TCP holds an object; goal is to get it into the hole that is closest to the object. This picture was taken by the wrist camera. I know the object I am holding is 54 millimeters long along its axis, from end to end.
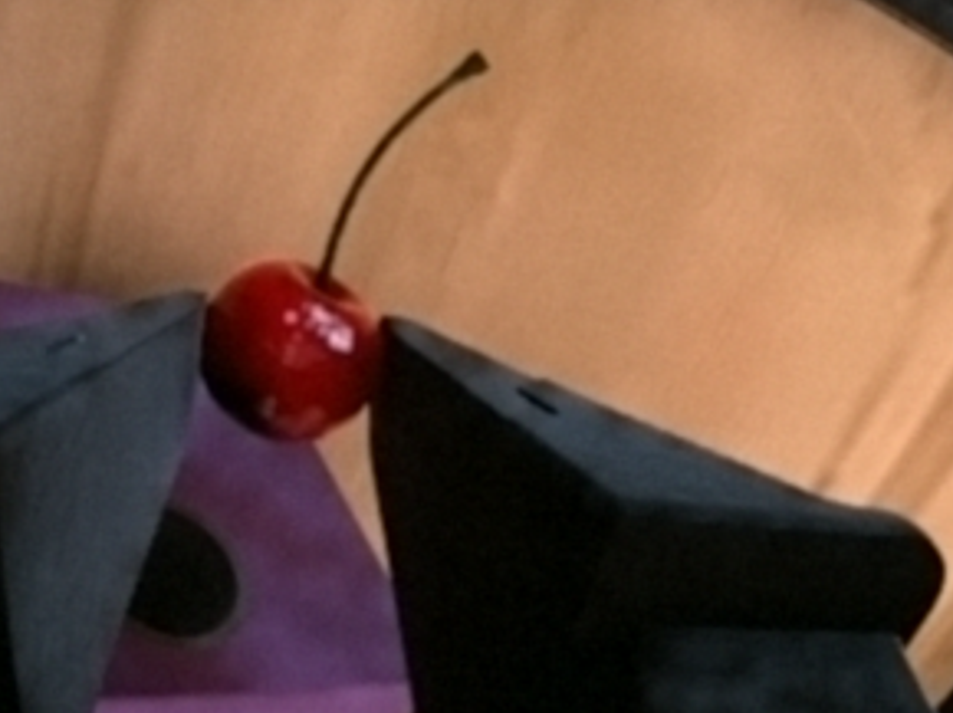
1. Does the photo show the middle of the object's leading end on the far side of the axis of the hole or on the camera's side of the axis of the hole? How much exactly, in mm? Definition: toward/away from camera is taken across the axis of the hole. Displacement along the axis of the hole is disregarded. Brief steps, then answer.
Leading end at (251, 417), hole at (165, 566)
Gap along the axis ≈ 31.7 mm
Pushed straight in, it lands at (160, 575)
Its miss has a component of 9.9 px towards the camera
Scale that way ≈ 4.47 px/mm
Offset = 9.9 / 4.47 = 2.2 mm
=> camera's side, 2.2 mm
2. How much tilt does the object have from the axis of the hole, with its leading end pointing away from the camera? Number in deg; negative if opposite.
-8
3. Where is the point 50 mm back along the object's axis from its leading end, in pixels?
(447, 71)
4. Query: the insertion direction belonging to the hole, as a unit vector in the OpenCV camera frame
[-0.45, 0.75, 0.48]
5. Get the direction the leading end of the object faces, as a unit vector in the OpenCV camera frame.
[-0.47, 0.81, 0.35]
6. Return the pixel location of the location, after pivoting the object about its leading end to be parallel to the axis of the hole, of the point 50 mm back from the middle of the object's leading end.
(451, 78)
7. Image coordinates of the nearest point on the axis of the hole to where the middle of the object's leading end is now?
(256, 410)
